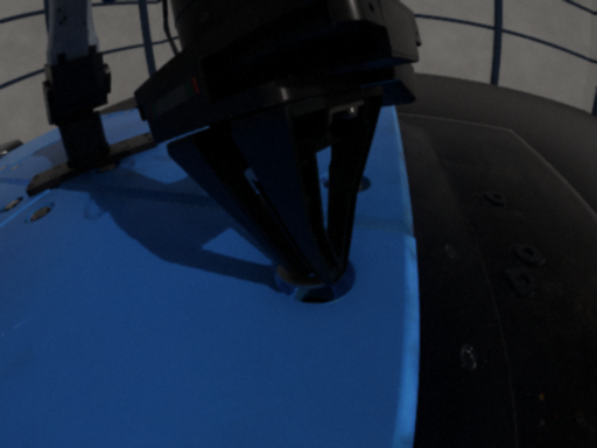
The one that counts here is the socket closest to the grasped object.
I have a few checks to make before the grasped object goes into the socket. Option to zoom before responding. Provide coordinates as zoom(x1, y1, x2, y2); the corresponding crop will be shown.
zoom(210, 180, 380, 350)
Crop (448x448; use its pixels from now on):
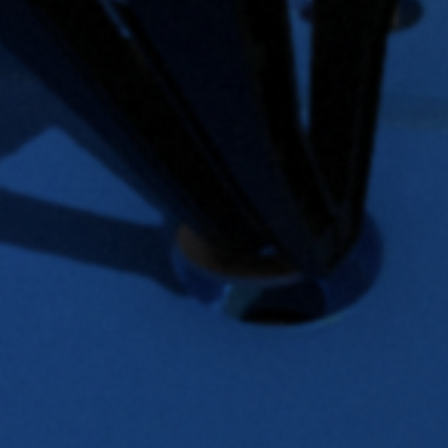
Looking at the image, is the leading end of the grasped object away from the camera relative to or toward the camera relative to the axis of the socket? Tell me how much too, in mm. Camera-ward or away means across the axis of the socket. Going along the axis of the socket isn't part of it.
Toward, 4.9 mm
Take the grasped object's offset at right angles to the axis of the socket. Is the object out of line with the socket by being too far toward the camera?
Yes
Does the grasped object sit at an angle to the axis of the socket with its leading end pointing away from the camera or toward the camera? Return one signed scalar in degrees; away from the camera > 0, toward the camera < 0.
-11.9
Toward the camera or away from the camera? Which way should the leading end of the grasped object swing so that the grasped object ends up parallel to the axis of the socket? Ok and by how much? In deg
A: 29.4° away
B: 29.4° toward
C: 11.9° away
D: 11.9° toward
C
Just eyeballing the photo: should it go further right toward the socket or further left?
It should go further right.
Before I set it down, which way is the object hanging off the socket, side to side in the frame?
Left
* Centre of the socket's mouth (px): (277, 244)
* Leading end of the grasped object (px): (261, 241)
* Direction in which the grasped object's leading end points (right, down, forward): [0.06, 0.93, 0.37]
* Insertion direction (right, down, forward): [0.03, 0.83, 0.56]
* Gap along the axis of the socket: 5.6 mm
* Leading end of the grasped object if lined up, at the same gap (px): (277, 222)
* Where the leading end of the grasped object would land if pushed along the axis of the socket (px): (261, 262)
